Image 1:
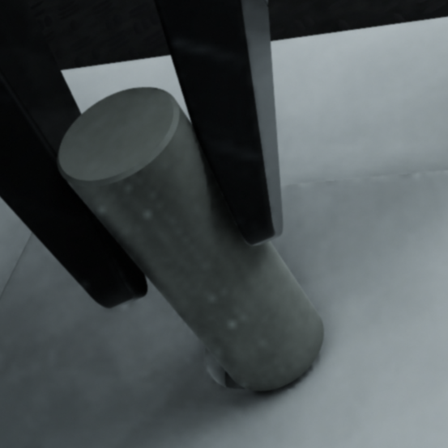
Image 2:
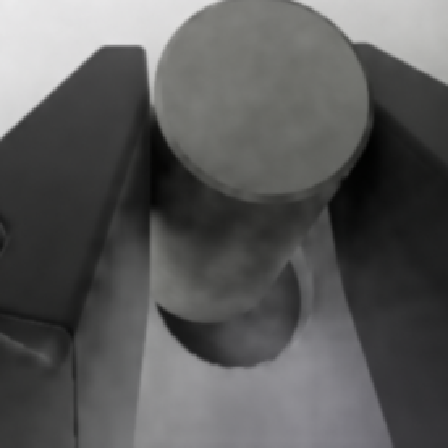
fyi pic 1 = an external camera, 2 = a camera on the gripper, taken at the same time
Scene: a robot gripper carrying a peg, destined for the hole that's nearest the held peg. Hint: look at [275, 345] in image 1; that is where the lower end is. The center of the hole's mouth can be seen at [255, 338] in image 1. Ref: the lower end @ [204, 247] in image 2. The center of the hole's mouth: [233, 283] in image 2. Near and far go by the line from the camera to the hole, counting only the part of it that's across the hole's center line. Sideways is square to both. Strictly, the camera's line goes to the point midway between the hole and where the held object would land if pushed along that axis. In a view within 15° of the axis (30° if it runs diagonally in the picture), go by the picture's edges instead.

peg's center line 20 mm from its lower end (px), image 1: [220, 271]
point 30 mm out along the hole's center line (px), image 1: [163, 223]
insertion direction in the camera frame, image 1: [0.30, 0.66, 0.69]
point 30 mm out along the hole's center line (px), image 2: [277, 218]
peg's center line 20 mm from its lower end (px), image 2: [223, 199]
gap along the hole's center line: 1 mm
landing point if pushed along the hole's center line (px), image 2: [203, 249]
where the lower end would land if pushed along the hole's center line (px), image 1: [277, 348]
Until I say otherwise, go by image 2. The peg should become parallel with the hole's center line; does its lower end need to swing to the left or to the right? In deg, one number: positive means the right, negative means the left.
-1
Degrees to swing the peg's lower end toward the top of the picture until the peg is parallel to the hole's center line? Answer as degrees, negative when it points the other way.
1
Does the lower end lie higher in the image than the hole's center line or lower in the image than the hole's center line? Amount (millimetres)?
4 mm higher
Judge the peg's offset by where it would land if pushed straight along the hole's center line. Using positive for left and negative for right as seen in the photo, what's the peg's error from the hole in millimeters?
+3 mm
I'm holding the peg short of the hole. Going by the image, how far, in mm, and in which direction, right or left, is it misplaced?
3 mm, left
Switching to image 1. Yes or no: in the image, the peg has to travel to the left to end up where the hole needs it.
Yes
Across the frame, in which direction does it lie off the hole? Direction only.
right
